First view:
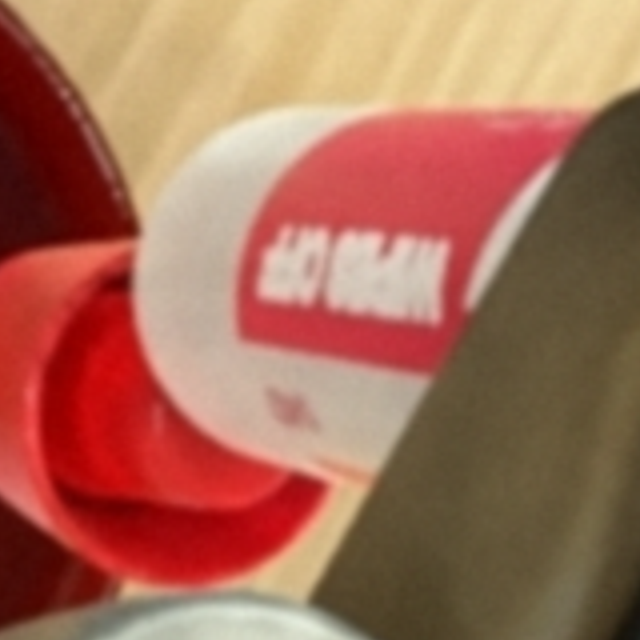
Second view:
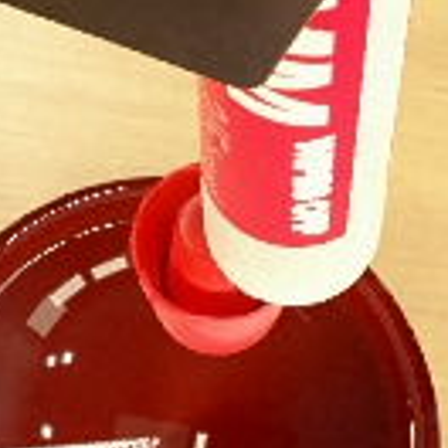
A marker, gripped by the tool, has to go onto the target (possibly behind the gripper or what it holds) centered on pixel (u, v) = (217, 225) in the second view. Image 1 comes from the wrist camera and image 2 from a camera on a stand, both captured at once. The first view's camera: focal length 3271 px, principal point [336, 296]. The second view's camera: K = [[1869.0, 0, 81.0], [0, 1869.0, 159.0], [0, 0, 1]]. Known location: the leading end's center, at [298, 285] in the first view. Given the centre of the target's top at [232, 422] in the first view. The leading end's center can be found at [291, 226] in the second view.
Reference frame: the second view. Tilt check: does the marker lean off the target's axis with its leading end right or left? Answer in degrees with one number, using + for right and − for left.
2
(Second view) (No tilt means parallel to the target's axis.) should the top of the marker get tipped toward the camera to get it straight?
yes
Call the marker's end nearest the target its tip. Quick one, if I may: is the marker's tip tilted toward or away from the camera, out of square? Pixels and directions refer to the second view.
Toward
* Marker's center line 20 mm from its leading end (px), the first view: [439, 304]
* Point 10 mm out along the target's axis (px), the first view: [308, 437]
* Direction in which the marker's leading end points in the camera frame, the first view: [-0.33, -0.05, 0.94]
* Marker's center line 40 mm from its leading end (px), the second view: [299, 56]
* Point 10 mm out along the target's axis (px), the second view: [218, 195]
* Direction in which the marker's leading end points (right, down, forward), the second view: [0.09, 0.39, 0.92]
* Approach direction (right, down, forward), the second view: [0.06, 0.33, 0.94]
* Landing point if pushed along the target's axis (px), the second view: [291, 229]
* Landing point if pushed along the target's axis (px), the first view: [289, 284]
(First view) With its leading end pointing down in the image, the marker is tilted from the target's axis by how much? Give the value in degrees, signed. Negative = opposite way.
-1
